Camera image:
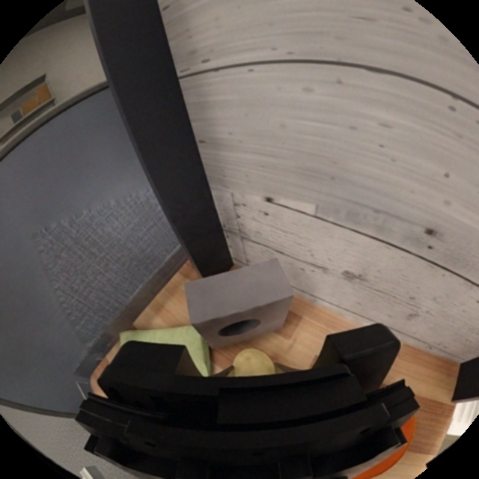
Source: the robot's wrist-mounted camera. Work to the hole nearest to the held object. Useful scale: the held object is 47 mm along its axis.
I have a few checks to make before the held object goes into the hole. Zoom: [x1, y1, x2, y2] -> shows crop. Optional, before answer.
[200, 290, 310, 400]
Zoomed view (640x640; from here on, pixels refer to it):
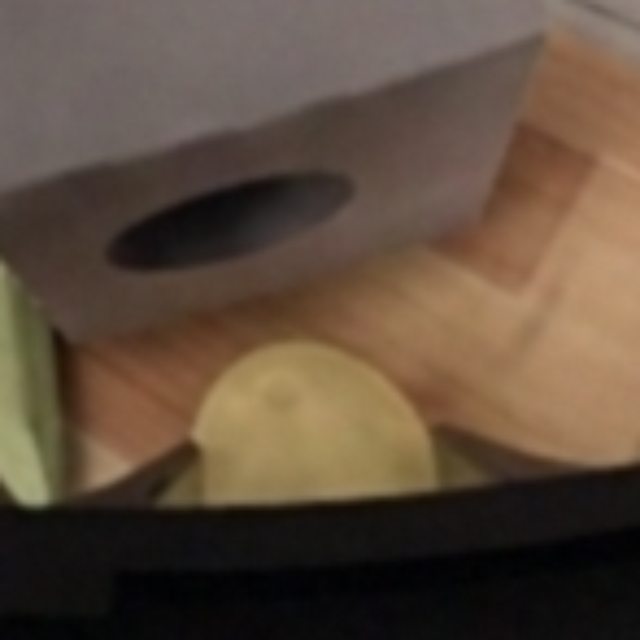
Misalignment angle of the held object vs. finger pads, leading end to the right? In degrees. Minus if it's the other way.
-14
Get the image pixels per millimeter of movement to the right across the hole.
7.3
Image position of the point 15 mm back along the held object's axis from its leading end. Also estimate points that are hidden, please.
(301, 448)
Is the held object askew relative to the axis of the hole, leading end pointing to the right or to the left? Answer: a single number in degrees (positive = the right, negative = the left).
0
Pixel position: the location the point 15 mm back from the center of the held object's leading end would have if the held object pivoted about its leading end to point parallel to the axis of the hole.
(301, 447)
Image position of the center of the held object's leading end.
(267, 346)
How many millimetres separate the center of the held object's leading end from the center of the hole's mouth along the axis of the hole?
18 mm
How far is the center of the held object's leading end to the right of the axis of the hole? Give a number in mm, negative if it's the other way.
0
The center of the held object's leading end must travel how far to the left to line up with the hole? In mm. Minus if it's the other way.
0
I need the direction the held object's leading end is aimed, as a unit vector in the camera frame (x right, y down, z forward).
[-0.29, -0.77, 0.57]
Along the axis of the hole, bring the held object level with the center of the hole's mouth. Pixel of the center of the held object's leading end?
(231, 232)
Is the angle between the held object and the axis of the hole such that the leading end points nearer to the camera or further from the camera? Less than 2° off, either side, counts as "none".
nearer
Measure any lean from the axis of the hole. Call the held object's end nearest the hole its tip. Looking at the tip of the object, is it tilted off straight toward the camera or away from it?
Toward
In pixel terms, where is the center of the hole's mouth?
(231, 226)
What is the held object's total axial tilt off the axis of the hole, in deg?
6°
